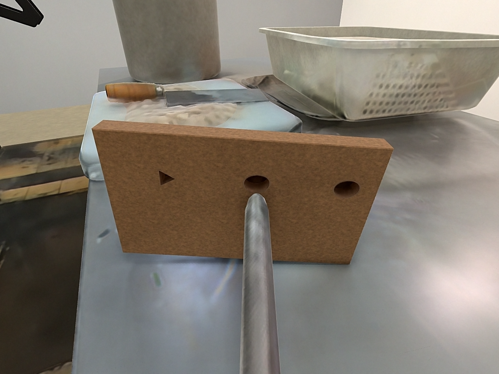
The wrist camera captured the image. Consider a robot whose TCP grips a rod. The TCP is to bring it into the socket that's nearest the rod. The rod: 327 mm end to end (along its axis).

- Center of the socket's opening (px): (256, 183)
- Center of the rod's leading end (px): (256, 195)
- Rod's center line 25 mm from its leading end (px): (257, 224)
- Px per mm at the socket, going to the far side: 1.2
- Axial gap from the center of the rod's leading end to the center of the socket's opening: 13.6 mm
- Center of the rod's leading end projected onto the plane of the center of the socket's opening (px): (256, 184)
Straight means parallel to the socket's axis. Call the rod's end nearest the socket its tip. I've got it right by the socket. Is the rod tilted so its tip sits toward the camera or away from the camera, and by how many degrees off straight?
Tip toward the camera, 8°
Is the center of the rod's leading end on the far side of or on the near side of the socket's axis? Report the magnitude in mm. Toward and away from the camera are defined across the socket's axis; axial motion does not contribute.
Far side, 0.5 mm
